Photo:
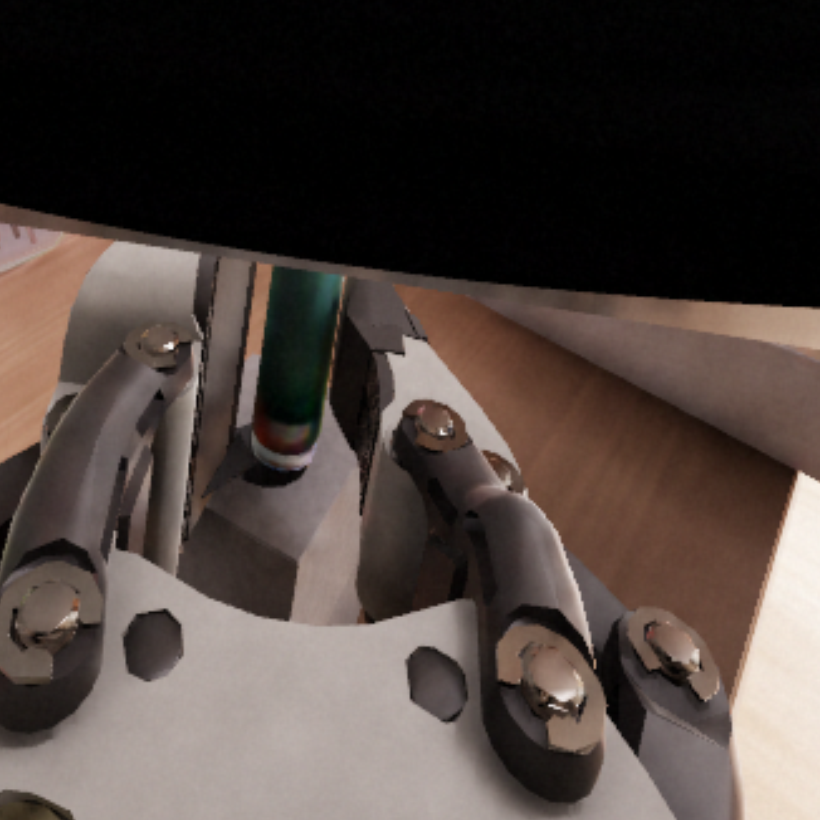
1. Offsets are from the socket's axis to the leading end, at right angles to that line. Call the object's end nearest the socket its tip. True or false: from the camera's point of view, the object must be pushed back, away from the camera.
True
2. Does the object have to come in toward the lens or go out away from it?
out
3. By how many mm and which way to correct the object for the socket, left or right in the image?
3.5 mm left
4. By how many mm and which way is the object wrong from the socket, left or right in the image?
3.5 mm right
